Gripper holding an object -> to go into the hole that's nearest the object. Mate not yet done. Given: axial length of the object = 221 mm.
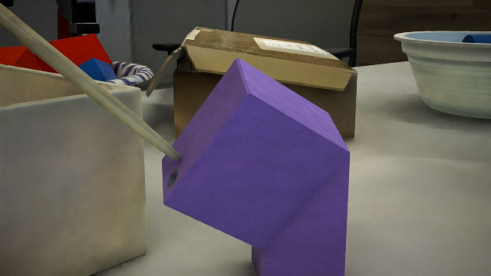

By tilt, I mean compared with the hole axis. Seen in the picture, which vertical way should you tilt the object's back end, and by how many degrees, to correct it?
Down, 11°

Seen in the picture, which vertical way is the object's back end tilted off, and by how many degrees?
Up, 11°
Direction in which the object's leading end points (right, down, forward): [0.69, 0.61, 0.39]
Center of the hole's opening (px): (172, 178)
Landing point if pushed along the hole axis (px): (181, 160)

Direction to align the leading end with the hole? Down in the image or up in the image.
Down

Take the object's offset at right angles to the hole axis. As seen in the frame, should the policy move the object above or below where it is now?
Below
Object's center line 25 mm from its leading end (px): (114, 107)
